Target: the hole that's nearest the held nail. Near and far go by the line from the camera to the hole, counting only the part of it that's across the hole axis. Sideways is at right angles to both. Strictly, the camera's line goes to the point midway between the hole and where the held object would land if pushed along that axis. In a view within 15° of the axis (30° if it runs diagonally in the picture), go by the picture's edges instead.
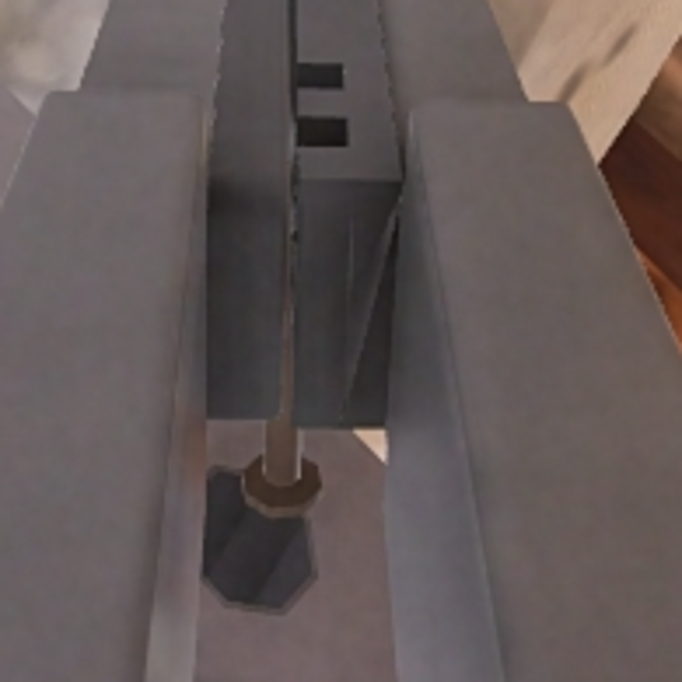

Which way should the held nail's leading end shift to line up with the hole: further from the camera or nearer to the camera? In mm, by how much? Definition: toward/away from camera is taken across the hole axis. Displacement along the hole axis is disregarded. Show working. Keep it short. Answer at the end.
Leading end at (281, 488), hole at (247, 536)
Gap along the axis ≈ 6.1 mm
Pushed straight in, it lands at (252, 537)
Its miss has a component of 2.1 px further from the camera
Scale that way ≈ 10.3 px/mm
Offset = 2.1 / 10.3 = 0.2 mm
Final answer: 0.2 mm nearer

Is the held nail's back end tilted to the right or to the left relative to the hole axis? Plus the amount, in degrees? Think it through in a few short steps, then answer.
Leading end at (281, 488)
20 mm back along its center line: (287, 257)
If it were straight, that would be at (388, 311)
The difference has a component of 115.8 px to the left
At about 13.6 px/mm, that's 115.8 / 13.6 = 8.5 mm
Its back end leans asin(8.5 / 20) = 25° that way, so its leading end points to the right
Final answer: 25° left

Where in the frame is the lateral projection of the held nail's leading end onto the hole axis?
(277, 487)
